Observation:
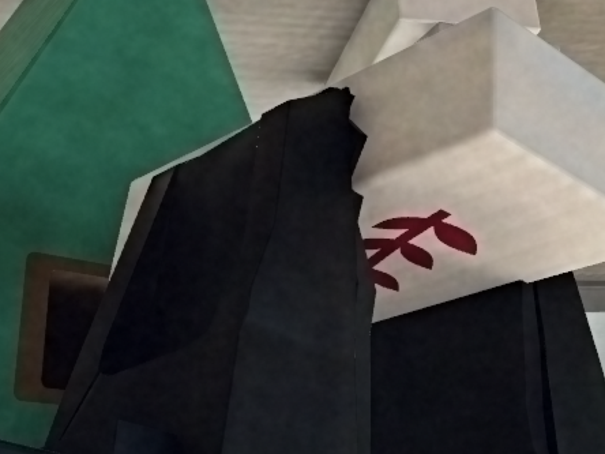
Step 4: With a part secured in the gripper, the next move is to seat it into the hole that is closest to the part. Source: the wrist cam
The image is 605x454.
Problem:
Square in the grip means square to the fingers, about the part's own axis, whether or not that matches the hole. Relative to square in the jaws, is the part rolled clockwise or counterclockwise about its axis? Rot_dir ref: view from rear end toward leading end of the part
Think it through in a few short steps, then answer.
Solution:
Across its leading end, its midline runs from (199, 320) to (217, 218)
Square in the fingers, that would run from (201, 321) to (215, 217)
So it's rolled about 2° clockwise
So: clockwise
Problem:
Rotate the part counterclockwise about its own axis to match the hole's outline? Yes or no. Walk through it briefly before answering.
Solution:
Across its leading end, its midline runs from (199, 320) to (217, 218)
Matched to the hole, that would run from (207, 323) to (209, 216)
So it's rolled about 10° clockwise
So: yes
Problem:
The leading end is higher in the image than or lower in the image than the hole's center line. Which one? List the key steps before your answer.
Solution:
Leading end at (208, 268), hole at (143, 339)
Gap along the axis ≈ 14.1 mm
Pushed straight in, it lands at (148, 294)
Its miss has a component of 40.4 px toward the top of the picture
Scale that way ≈ 7.45 px/mm
Offset = 40.4 / 7.45 = 5.4 mm
So: higher
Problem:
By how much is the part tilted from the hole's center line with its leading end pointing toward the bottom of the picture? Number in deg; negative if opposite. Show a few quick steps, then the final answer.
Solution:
Leading end at (208, 268)
50 mm back along its center line: (504, 157)
If it were straight, that would be at (497, 144)
The difference has a component of 14.4 px toward the bottom of the picture
At about 9.82 px/mm, that's 14.4 / 9.82 = 1.5 mm
Its rear end leans asin(1.5 / 50) = 2° that way, so its leading end points toward the top of the picture
So: -2
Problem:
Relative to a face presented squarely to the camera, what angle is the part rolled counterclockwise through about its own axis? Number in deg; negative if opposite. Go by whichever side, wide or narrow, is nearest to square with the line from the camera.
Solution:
-35
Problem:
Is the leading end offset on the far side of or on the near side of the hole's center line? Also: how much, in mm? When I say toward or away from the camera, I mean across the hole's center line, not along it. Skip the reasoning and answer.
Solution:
3.0 mm to the far side
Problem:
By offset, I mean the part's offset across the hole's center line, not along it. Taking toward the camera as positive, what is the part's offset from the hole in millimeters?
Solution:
-3.0 mm
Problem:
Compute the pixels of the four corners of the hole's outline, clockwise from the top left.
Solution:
(50, 268), (230, 298), (231, 405), (40, 388)
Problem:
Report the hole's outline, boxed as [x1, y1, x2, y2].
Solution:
[40, 268, 231, 405]
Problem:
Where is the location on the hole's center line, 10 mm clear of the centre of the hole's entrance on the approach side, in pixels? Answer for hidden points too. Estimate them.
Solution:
(187, 322)
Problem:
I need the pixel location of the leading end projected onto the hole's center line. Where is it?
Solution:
(205, 315)
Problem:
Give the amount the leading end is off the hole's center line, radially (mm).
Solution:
6.2
